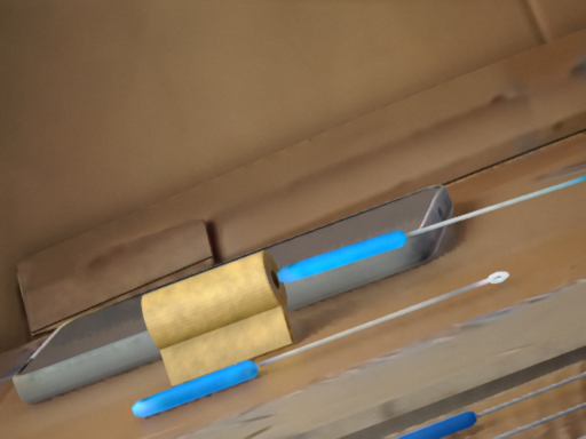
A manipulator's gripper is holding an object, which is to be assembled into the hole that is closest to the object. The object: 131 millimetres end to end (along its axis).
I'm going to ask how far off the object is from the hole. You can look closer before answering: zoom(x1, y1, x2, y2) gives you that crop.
zoom(250, 210, 370, 330)
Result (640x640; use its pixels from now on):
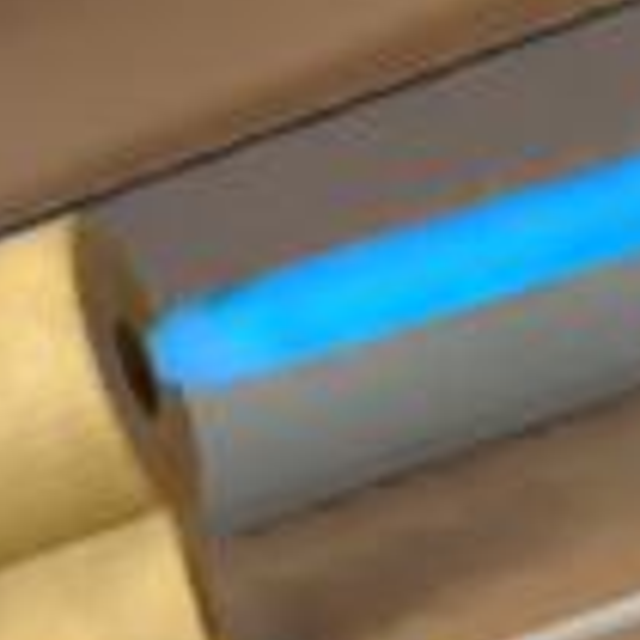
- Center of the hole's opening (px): (136, 368)
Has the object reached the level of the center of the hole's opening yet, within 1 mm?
Yes
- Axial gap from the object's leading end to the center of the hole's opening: 0.7 mm
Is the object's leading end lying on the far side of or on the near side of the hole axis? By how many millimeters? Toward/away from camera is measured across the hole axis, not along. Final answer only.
Far side, 1.9 mm
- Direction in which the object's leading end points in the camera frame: [-0.95, 0.31, 0.10]
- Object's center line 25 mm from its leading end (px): (528, 236)
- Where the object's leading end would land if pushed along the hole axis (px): (141, 360)
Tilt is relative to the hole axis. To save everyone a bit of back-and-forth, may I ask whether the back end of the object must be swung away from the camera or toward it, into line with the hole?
Toward
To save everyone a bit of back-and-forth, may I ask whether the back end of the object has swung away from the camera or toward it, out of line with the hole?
Away
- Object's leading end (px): (151, 357)
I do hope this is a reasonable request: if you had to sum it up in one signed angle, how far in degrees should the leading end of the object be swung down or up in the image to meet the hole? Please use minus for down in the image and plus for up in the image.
-2°
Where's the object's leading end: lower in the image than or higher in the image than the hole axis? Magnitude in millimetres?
Higher, 0.3 mm
